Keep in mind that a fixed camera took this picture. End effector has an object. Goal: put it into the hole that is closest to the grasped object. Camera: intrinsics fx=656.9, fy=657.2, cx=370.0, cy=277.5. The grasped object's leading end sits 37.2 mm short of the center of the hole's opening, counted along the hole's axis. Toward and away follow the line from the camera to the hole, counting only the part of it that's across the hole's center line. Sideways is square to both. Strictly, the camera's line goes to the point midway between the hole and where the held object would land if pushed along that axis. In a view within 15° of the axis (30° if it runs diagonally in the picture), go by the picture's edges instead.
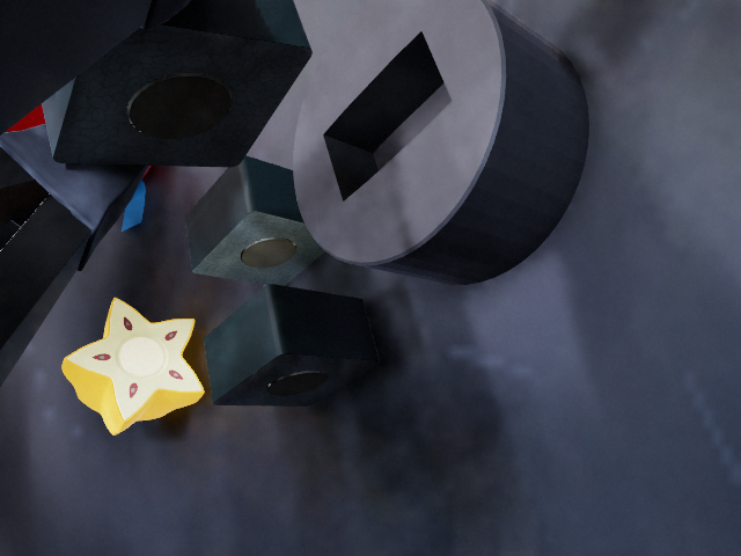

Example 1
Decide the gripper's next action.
Swing the object's rear end 14 degrees up in the image, pivoting on its leading end. Twist it 5 degrees counterclockwise, as seen from its rear end. Shift the object 0.8 mm up in the image and 4.3 mm away from the camera. Then push it straight in.
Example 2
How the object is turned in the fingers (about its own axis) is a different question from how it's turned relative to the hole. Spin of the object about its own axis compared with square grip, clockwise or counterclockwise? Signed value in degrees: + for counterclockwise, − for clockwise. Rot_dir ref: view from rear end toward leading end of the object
-7
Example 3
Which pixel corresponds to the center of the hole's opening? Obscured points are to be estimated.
(380, 119)
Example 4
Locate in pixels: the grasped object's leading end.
(258, 71)
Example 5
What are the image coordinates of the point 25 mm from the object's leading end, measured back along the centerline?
(130, 55)
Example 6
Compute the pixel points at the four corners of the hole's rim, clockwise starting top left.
(421, 29), (452, 102), (343, 203), (322, 133)
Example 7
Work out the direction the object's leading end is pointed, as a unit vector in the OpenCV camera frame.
[0.79, -0.08, 0.61]
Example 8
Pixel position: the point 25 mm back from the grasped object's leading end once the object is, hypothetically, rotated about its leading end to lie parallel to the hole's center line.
(136, 19)
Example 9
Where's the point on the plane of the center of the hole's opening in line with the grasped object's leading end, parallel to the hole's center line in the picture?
(390, 127)
